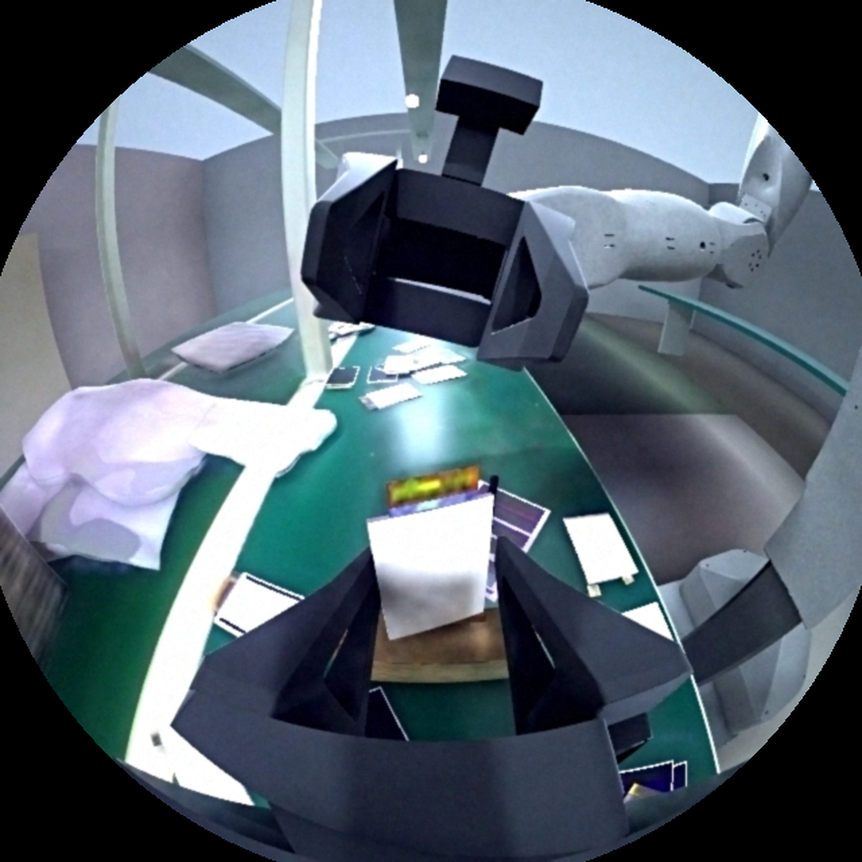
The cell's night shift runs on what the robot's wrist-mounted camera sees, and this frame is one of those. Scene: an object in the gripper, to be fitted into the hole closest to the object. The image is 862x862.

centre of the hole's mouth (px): x=439, y=620
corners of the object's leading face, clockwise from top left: x=387, y=635, x=480, y=608, x=483, y=612, x=389, y=640
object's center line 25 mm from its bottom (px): x=436, y=588
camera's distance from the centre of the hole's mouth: 15.8 cm
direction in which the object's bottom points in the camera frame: [0.02, 0.95, 0.31]
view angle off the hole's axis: 22°
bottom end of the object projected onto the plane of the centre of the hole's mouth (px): x=437, y=631

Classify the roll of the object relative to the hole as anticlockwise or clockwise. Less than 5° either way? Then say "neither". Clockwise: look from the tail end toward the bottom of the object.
anticlockwise

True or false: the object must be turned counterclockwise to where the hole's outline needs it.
False

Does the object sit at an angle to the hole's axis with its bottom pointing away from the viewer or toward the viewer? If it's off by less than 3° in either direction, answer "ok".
toward

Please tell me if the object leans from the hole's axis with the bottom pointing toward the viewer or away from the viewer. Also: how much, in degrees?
toward, 16°

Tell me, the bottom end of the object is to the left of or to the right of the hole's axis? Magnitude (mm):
left, 0.9 mm

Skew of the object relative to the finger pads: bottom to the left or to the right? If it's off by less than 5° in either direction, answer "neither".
neither

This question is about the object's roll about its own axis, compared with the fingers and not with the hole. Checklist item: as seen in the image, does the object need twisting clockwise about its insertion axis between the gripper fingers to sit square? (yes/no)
Yes

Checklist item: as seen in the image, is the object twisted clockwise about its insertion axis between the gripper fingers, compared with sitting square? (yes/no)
No

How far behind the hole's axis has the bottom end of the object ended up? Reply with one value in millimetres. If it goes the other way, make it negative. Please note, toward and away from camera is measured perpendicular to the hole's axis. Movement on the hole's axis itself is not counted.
-5.6

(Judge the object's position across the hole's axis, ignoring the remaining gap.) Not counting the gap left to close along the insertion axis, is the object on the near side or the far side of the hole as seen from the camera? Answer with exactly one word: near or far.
near
